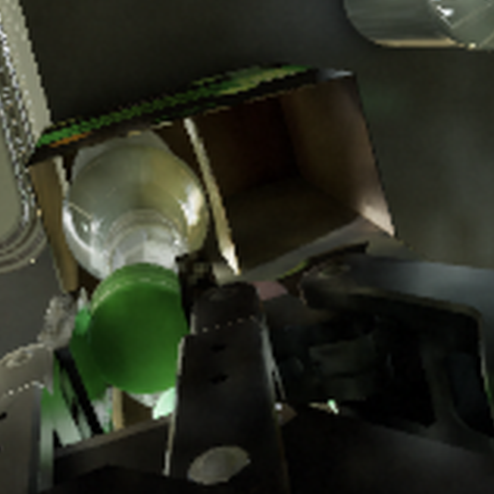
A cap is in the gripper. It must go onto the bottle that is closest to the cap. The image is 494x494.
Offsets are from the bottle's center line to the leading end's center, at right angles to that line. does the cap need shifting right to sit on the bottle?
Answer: yes
